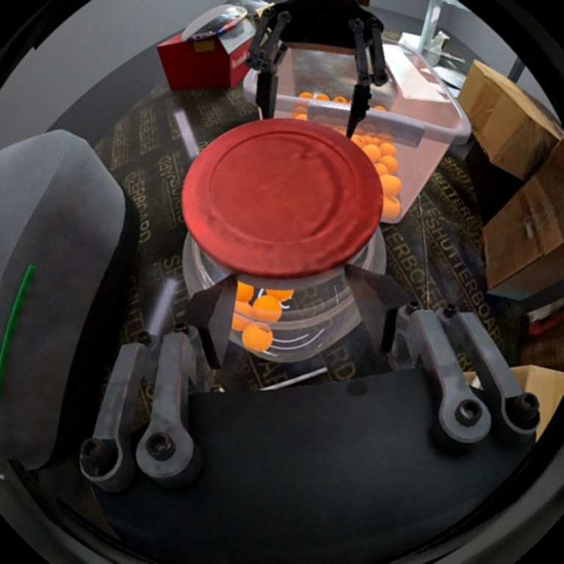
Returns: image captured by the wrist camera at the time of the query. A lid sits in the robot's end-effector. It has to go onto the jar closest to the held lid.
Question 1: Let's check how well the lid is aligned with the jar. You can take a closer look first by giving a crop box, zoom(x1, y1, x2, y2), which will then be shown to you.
zoom(130, 90, 420, 380)
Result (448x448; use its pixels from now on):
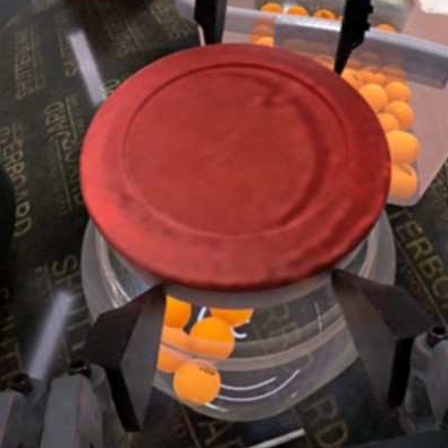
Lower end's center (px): (235, 167)
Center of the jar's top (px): (236, 205)
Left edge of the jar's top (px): (95, 214)
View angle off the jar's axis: 34.1°
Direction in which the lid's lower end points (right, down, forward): [0.01, 0.29, 0.96]
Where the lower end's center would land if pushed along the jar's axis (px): (236, 191)

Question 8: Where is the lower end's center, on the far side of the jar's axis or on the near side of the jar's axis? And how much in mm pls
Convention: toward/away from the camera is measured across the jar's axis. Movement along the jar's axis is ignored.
8 mm to the far side

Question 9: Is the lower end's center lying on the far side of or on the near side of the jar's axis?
Far side

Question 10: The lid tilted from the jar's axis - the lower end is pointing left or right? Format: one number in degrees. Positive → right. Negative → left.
-0.7

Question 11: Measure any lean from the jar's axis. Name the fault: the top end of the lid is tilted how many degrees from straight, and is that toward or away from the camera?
4.1 degrees toward the camera
